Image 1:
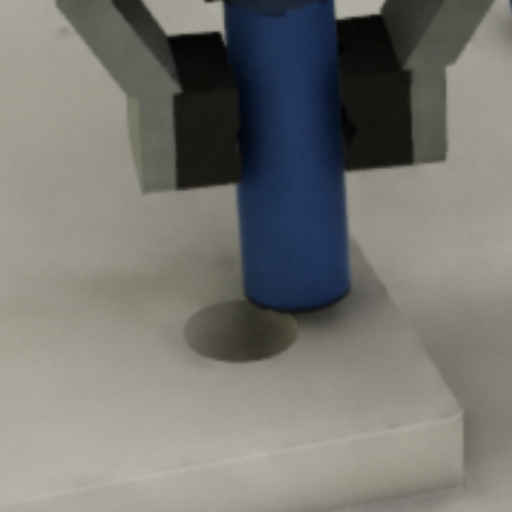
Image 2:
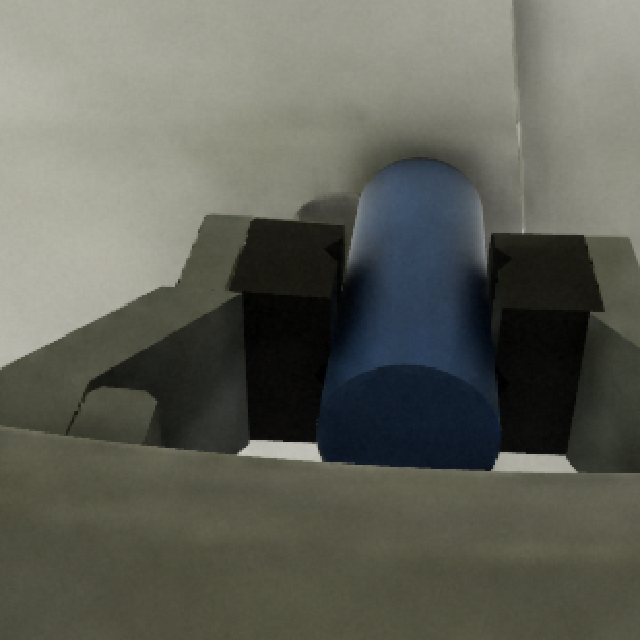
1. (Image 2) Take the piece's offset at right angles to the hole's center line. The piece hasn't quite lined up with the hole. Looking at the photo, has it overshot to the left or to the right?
It has overshot to the right.
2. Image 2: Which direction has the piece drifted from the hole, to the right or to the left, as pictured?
It has drifted to the right.
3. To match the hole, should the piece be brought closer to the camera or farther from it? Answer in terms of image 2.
Farther
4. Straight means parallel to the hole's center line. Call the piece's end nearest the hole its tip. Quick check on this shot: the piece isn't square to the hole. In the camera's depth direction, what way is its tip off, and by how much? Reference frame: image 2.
Away from the camera, 4°
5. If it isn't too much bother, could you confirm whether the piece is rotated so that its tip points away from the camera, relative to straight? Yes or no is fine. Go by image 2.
Yes
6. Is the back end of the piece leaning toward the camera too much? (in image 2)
Yes
